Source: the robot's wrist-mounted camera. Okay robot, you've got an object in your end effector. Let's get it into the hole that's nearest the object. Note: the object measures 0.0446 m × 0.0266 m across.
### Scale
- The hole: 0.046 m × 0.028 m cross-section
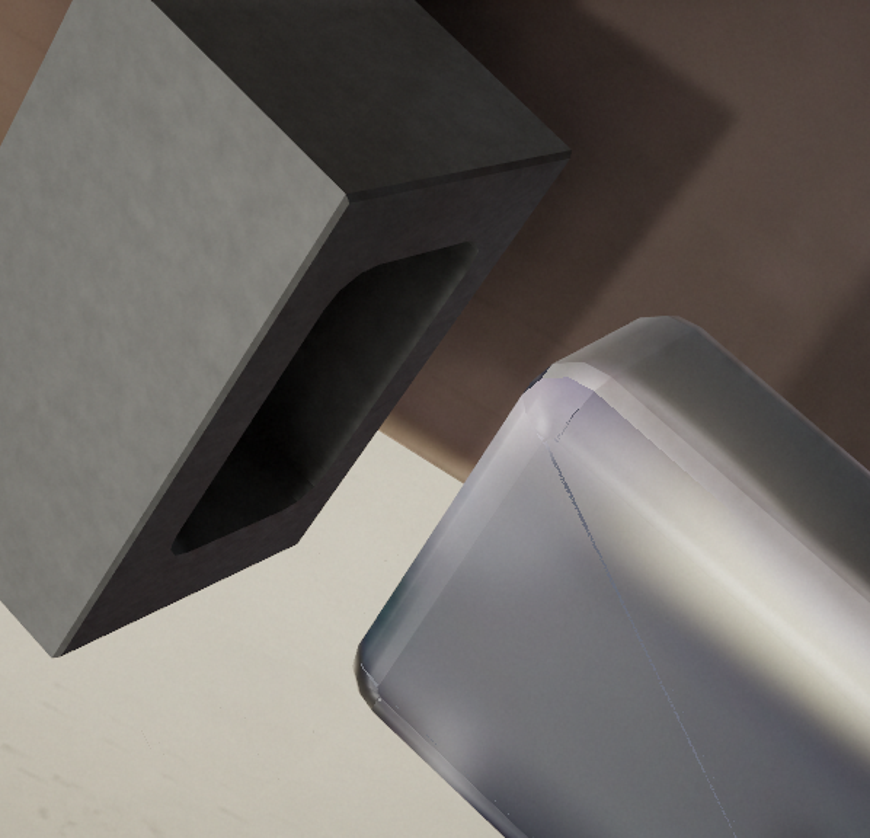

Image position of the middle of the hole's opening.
(325,399)
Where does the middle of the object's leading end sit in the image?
(493,483)
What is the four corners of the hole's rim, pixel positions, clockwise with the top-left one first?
(348,272), (492,234), (307,499), (156,566)
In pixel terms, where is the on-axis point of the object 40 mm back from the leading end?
(811,771)
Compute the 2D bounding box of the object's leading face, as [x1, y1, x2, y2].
[332, 298, 654, 668]
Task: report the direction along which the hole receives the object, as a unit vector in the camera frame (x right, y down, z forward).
[-0.70, -0.69, 0.18]
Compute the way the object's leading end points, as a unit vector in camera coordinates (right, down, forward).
[-0.74, -0.65, 0.17]
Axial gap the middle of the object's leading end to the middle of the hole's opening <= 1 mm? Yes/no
no
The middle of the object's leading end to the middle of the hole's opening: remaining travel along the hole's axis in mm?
27.0 mm
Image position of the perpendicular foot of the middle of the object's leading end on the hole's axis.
(487,565)
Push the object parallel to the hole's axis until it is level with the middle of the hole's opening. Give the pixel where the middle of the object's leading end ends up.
(304,292)
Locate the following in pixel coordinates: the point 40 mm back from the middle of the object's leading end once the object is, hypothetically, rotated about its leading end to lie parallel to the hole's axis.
(794,790)
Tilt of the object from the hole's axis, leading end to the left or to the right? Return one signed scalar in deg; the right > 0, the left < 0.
-3
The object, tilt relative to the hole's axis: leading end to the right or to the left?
left
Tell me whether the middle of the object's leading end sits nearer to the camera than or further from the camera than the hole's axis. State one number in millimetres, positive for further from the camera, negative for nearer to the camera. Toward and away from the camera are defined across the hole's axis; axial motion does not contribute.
-29.0
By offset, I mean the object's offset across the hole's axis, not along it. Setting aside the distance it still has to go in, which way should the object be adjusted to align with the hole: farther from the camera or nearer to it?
Farther
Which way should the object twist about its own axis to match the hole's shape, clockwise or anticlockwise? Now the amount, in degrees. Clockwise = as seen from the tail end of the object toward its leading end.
clockwise, 3°
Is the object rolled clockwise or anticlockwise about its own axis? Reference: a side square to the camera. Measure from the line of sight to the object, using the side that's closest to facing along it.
anticlockwise
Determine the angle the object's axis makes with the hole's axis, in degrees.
3°
